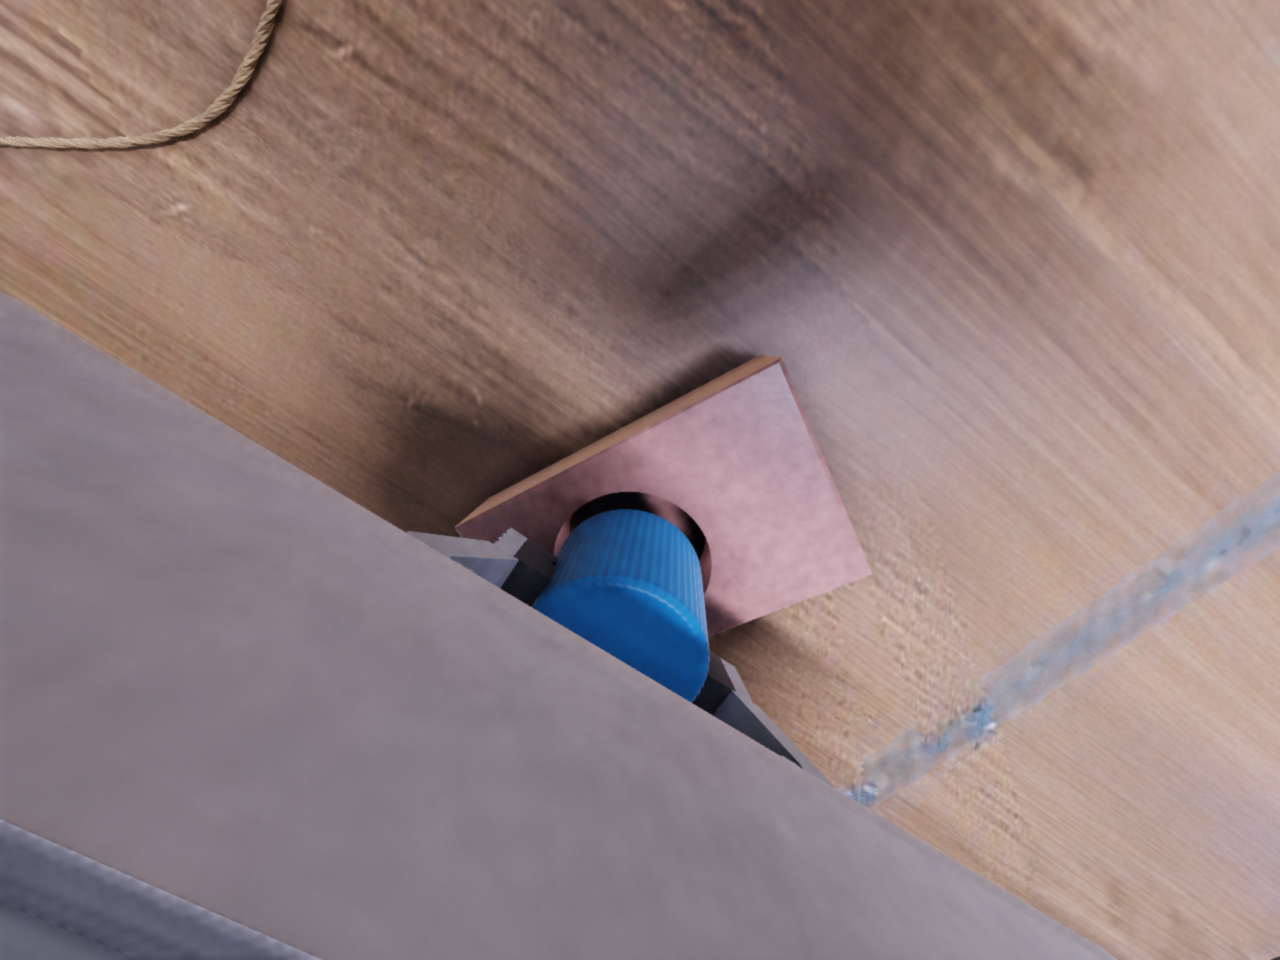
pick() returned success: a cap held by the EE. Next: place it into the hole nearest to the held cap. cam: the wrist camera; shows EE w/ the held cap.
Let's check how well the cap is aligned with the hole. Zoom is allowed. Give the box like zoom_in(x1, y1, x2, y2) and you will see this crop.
zoom_in(480, 440, 820, 780)
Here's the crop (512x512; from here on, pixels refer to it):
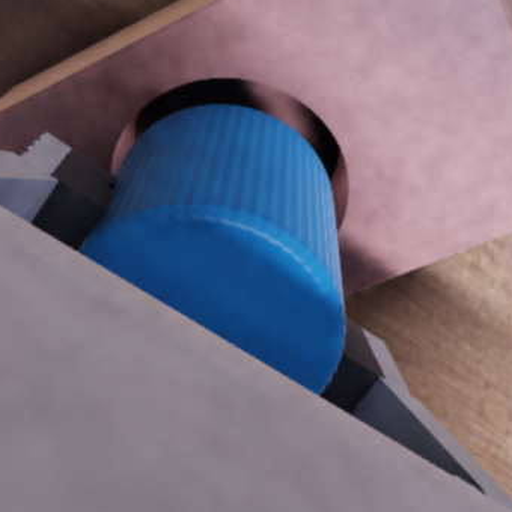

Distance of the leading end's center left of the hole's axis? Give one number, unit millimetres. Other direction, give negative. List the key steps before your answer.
Leading end at (223, 203), hole at (228, 190)
Gap along the axis ≈ 2.1 mm
Pushed straight in, it lands at (224, 198)
Its miss has a component of 2.4 px left
Scale that way ≈ 5.13 px/mm
Offset = 2.4 / 5.13 = 0.5 mm
Final answer: +0.5

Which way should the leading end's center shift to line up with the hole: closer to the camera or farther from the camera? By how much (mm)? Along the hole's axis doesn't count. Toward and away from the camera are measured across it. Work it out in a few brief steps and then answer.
Leading end at (223, 203), hole at (228, 190)
Gap along the axis ≈ 2.1 mm
Pushed straight in, it lands at (224, 198)
Its miss has a component of 8.5 px farther from the camera
Scale that way ≈ 4.48 px/mm
Offset = 8.5 / 4.48 = 1.9 mm
Final answer: 1.9 mm closer

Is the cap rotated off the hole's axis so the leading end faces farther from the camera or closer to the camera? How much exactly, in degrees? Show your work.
If it were straight, the cap would be seen about 33° from end-on
It's seen about 33° from end-on
Its back end leans 33 - 33 = 0°
Final answer: 0°

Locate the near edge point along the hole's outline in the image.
(247, 79)

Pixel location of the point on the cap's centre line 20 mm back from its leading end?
(210, 272)

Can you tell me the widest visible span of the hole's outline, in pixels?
239

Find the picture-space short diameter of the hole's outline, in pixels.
209

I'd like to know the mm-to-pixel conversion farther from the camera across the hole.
4.5

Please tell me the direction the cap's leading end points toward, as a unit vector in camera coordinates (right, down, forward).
[0.07, -0.33, 0.94]

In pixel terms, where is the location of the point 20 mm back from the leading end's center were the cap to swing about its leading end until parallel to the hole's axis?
(211, 271)

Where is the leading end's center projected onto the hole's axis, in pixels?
(227, 195)

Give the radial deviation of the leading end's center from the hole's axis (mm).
2.0
